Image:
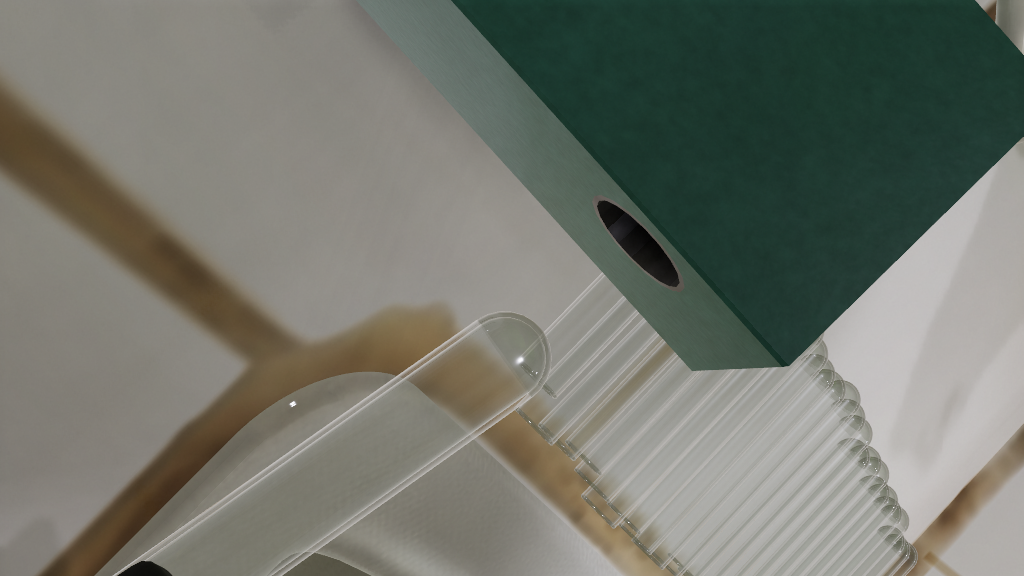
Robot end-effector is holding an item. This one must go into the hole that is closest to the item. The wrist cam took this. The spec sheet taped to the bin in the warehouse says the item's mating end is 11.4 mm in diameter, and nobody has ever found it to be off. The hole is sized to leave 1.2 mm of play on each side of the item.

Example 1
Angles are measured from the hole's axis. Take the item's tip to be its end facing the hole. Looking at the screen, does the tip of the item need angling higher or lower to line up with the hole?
Higher
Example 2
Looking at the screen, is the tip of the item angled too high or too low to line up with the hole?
Too low
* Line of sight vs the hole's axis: 75°
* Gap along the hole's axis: 15.0 mm
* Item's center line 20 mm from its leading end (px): (405, 428)
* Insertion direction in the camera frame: [0.73, -0.67, 0.15]
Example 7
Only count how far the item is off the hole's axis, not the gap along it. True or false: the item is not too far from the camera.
False
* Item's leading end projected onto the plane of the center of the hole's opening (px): (632, 248)
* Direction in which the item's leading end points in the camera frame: [0.82, -0.57, 0.07]
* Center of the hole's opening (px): (637, 244)
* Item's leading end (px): (543, 331)
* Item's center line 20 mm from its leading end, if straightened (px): (419, 446)
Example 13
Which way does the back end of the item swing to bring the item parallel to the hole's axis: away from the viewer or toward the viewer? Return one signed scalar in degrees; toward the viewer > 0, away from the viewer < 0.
4
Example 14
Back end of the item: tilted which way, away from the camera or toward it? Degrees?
Away from the camera, 4°
